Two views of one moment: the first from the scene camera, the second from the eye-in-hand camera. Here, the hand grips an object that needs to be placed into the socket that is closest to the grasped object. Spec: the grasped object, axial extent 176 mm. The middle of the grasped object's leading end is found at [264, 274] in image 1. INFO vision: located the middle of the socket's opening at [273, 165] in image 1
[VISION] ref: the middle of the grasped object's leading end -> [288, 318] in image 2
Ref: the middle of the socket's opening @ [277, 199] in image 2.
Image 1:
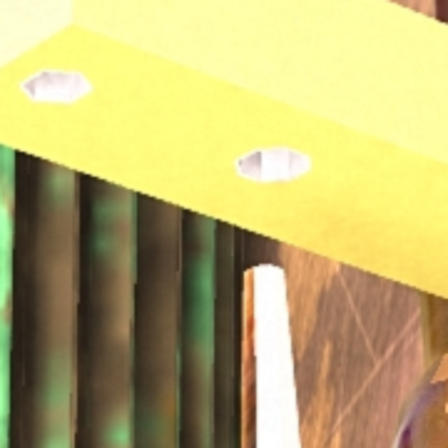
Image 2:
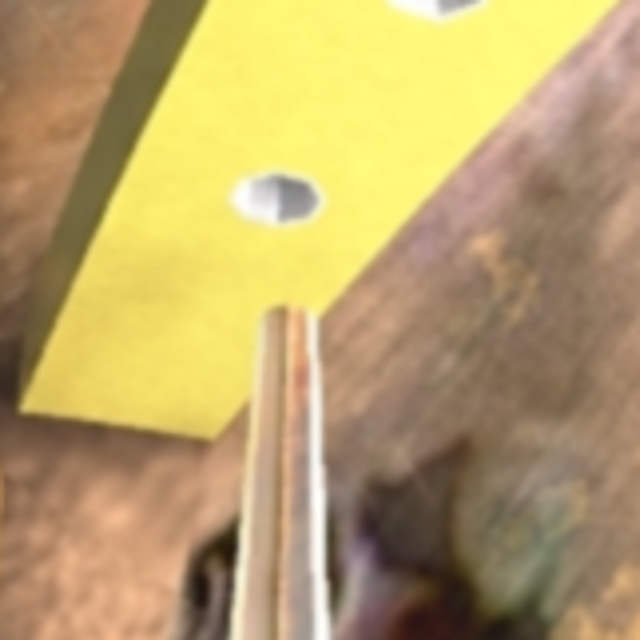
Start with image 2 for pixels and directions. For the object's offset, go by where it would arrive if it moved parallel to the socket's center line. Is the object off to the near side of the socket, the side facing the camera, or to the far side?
near
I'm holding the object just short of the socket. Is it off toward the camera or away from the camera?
It's off toward the camera.
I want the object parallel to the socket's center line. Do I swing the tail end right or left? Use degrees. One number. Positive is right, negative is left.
0
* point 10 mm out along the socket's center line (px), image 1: [275, 228]
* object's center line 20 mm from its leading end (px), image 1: [269, 405]
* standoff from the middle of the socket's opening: 18.2 mm
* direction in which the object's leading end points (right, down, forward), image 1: [-0.05, -0.89, 0.45]
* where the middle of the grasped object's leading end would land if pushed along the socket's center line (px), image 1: [259, 158]
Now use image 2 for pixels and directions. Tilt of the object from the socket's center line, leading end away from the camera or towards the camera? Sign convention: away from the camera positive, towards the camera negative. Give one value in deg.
0
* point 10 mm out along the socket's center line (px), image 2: [275, 268]
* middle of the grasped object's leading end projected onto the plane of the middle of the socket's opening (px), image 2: [291, 187]
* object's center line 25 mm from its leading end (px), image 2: [282, 531]
